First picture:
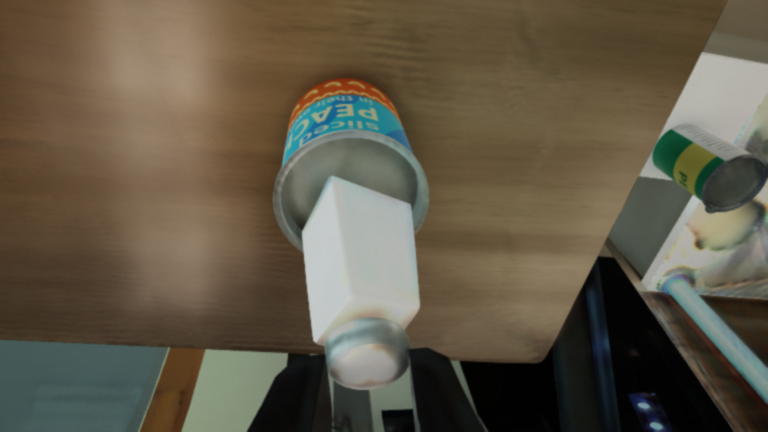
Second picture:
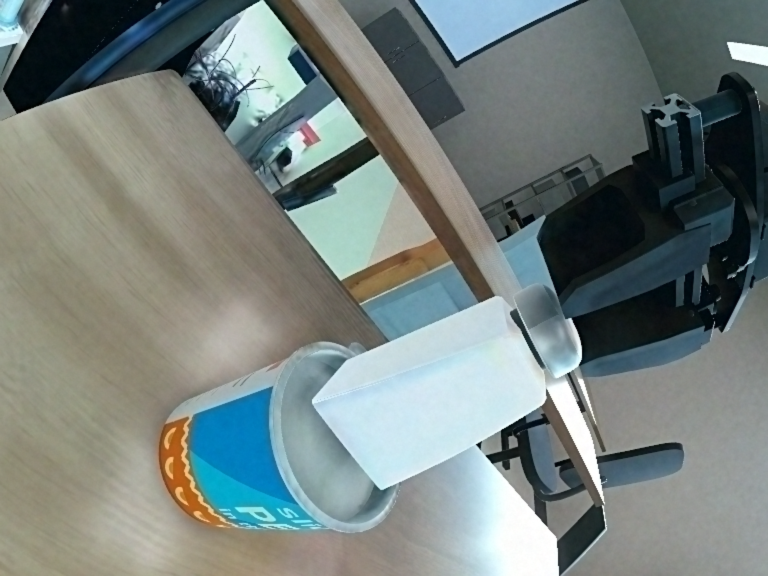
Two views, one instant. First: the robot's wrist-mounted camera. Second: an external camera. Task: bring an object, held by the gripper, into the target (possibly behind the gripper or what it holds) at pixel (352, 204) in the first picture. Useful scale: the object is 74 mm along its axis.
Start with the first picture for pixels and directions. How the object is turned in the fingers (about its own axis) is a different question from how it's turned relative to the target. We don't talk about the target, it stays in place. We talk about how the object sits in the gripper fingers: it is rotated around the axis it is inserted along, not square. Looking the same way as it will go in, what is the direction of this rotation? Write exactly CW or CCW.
CW
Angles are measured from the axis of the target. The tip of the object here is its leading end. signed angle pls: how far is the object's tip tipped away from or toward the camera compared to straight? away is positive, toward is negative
-7°
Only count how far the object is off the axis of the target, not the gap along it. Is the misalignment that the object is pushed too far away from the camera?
Yes
